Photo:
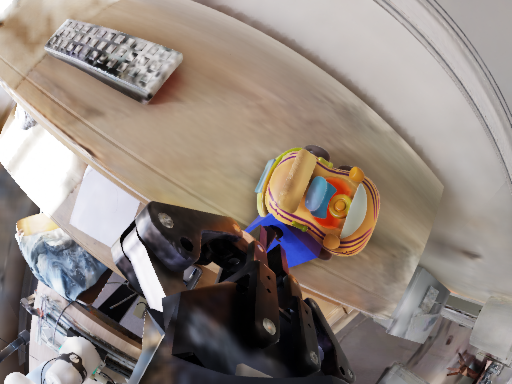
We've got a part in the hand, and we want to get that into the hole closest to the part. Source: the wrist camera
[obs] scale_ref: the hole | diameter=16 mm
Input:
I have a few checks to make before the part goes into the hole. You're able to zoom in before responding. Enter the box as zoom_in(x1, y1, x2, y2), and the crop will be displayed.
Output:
zoom_in(210, 180, 310, 280)
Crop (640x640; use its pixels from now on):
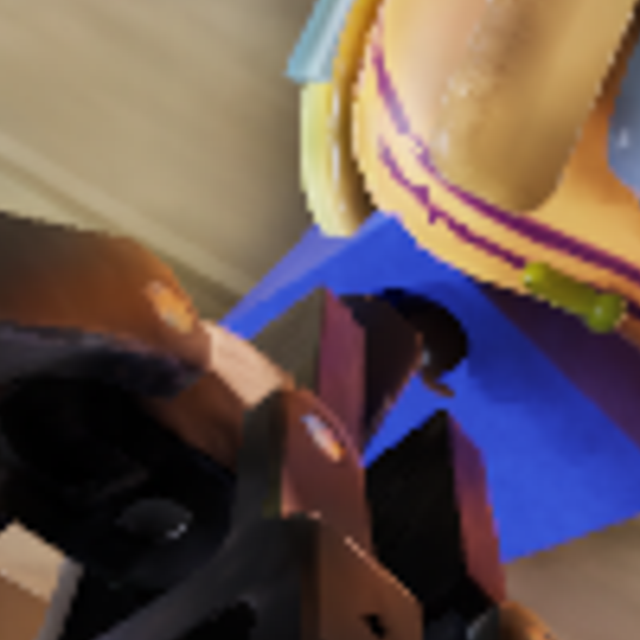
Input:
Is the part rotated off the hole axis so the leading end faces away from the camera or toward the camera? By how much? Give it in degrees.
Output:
0°
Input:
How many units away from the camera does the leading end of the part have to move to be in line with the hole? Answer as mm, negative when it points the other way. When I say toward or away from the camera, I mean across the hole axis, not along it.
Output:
+6.5
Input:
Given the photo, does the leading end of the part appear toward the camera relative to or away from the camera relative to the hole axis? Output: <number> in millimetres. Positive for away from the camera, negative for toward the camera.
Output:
-6.5
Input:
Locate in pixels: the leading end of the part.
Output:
(373, 334)
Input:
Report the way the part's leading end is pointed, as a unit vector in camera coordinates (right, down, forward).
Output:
[0.46, -0.53, 0.71]
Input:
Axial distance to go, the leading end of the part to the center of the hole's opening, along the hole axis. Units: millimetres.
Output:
9.0 mm
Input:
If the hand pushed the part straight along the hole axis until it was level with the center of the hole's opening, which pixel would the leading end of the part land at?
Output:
(402, 289)
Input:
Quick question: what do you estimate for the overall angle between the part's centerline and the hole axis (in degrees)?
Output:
0°
